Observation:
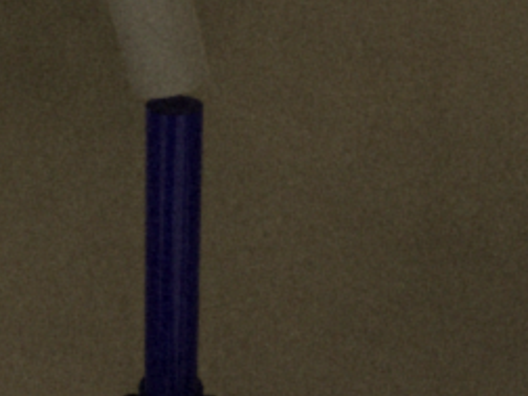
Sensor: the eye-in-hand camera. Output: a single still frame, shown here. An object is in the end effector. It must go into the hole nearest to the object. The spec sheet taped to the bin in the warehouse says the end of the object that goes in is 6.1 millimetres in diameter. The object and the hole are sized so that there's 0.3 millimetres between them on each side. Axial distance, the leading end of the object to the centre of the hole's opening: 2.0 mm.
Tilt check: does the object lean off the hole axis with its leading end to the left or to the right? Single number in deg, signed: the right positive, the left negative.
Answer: 14

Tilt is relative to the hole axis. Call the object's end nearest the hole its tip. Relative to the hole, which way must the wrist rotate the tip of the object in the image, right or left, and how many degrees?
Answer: Left, 14 degrees

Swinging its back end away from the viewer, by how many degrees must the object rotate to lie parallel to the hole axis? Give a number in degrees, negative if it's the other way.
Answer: 1

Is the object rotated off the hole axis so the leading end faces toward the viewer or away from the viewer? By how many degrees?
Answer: away, 1 degree

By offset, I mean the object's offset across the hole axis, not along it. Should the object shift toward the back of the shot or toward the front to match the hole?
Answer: Toward the back

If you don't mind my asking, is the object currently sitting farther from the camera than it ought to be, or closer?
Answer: closer
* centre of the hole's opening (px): [171, 81]
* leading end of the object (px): [174, 104]
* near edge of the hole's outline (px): [174, 93]
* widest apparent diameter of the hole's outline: 66 px
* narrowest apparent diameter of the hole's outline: 23 px
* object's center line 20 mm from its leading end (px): [172, 270]
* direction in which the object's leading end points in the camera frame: [0.01, -0.93, -0.38]
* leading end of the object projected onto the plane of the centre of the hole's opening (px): [169, 87]
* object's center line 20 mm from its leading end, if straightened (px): [215, 263]
